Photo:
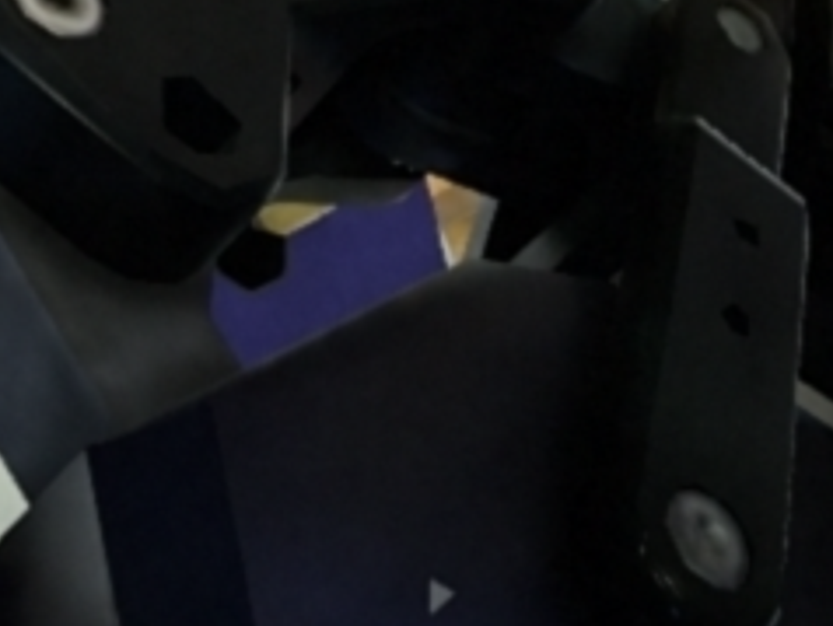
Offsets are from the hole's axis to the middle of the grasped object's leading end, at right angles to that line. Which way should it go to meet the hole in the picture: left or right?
Right
